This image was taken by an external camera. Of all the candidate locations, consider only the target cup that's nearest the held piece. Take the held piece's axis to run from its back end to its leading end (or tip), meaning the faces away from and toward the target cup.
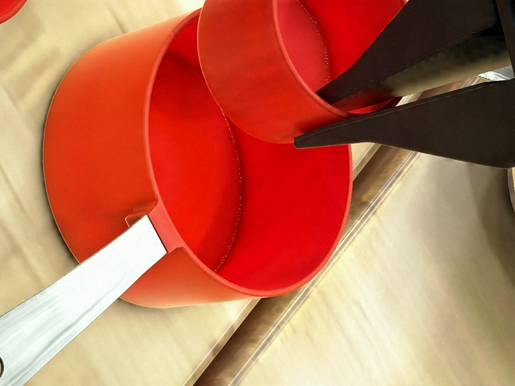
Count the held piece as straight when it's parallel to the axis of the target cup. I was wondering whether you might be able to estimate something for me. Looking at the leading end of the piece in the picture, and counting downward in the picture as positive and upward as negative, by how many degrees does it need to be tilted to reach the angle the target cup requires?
-4°
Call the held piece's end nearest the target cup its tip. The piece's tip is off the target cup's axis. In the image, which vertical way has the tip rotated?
Down
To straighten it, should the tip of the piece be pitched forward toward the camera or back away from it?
The tip should be pitched forward toward the camera.
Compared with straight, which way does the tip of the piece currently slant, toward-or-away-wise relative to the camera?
Away from the camera
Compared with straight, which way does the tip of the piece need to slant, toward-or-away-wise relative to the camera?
Toward the camera
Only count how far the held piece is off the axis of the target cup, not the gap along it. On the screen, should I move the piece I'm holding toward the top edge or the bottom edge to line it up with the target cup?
bottom
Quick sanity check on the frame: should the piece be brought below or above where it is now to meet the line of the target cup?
Below
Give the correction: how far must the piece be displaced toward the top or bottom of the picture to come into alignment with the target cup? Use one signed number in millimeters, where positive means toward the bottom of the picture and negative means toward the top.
+25 mm
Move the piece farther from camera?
Yes
